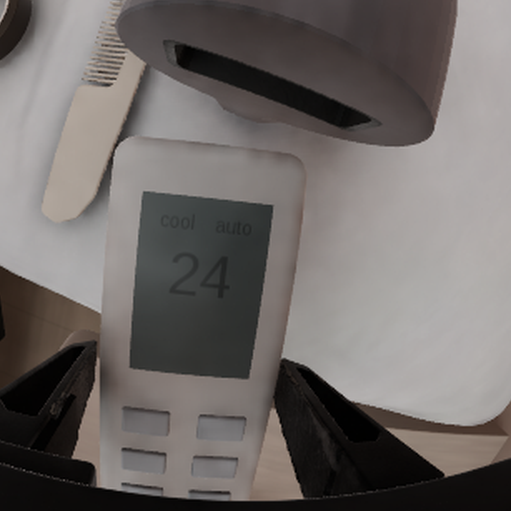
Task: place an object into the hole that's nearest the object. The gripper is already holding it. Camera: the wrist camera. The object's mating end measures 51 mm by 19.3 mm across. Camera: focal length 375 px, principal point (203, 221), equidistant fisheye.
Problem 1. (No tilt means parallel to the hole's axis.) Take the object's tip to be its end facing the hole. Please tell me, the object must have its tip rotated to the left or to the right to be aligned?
To the right.

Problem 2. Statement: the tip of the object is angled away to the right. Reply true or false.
false

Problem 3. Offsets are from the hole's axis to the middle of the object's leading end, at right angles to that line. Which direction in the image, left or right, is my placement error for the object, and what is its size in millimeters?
Left, 10 mm

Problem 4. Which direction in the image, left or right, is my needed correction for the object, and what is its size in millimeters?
Right, 10 mm

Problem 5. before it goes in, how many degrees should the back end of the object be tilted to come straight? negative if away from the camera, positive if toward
-3.1°

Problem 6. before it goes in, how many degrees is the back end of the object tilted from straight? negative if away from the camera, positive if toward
+3.1°
